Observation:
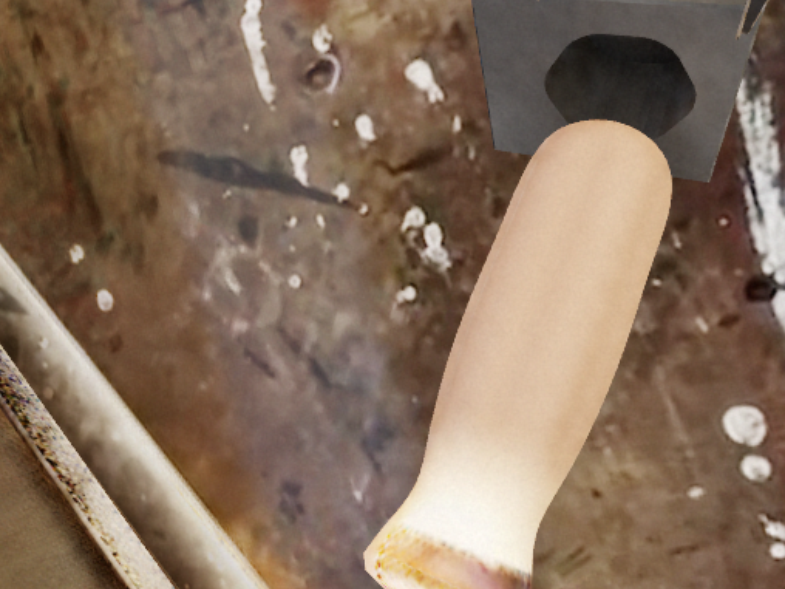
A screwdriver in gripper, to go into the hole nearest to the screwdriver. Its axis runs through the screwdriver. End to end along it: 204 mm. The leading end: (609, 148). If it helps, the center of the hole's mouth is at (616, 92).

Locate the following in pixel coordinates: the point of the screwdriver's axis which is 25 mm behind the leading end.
(574, 245)
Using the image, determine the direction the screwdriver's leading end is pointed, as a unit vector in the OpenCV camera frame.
[0.38, -0.89, 0.25]
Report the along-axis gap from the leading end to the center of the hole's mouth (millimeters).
13.7
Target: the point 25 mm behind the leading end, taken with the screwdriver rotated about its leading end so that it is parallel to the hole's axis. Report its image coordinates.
(578, 243)
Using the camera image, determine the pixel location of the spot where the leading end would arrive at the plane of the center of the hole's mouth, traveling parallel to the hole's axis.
(625, 100)
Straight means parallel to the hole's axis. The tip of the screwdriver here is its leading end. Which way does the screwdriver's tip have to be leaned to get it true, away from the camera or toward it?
Away
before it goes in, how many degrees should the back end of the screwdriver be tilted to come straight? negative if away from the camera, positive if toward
+2°
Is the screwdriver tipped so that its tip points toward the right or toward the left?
Its tip points toward the right.
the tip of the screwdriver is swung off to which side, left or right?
right
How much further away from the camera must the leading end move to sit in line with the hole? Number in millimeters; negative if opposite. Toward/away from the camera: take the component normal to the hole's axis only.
-1.7
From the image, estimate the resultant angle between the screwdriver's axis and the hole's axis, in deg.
3
